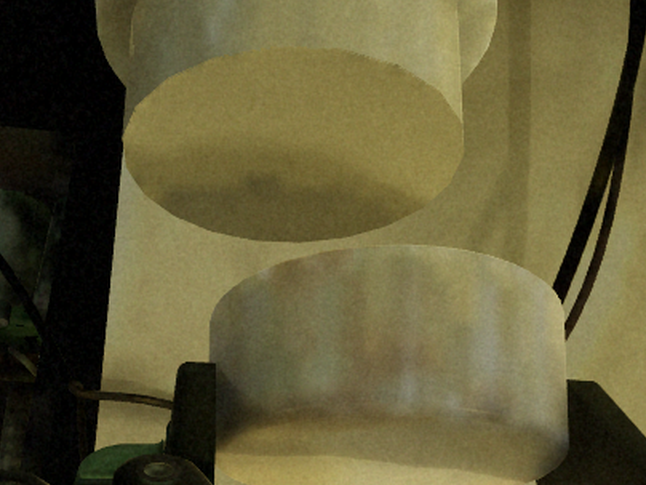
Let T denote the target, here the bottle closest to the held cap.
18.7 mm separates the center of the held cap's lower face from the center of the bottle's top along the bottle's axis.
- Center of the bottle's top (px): (291, 161)
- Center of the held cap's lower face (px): (381, 322)
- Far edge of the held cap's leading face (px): (374, 381)
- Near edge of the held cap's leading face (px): (389, 239)
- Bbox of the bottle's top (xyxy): [123, 49, 461, 242]
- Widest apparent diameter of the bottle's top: 338 px
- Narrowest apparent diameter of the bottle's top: 194 px
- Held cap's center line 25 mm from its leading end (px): (382, 456)
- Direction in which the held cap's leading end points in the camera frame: [0.04, -0.95, 0.30]
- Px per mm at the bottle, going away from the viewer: 3.4
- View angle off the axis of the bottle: 57 deg
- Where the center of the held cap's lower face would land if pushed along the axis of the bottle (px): (379, 230)
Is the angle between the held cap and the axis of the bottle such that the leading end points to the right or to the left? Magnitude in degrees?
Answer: 0 deg
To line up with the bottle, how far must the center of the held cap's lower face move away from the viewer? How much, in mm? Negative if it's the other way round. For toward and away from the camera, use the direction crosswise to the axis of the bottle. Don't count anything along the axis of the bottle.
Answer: -23.6
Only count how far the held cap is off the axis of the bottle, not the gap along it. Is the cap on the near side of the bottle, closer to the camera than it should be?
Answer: No
